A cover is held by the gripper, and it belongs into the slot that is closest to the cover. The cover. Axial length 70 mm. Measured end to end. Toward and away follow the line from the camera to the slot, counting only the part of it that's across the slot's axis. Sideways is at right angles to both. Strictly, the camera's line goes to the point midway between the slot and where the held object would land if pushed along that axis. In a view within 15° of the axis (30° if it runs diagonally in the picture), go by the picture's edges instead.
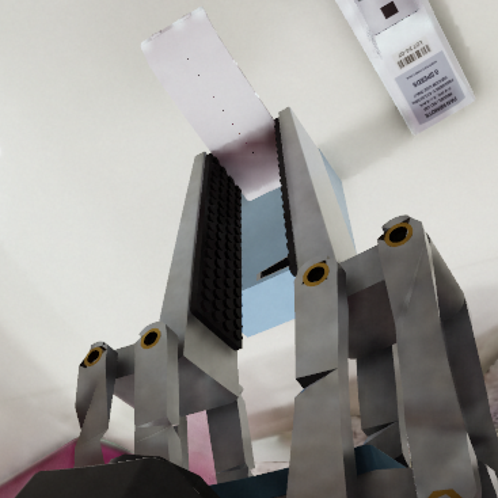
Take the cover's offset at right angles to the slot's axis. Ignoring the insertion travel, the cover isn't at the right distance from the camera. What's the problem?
It's too close to the camera.

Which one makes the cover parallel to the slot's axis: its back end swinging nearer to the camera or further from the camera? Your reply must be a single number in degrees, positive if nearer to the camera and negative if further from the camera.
-1

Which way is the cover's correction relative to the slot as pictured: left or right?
Left

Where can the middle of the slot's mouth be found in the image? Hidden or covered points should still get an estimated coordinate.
(288, 260)

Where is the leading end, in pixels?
(278, 185)

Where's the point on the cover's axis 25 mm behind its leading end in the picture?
(241, 133)

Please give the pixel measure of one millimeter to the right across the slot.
2.4

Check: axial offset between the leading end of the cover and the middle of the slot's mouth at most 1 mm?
no

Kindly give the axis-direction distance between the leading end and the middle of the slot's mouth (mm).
39

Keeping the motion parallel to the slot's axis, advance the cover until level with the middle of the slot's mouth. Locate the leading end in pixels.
(331, 254)

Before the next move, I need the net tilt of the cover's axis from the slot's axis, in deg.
1
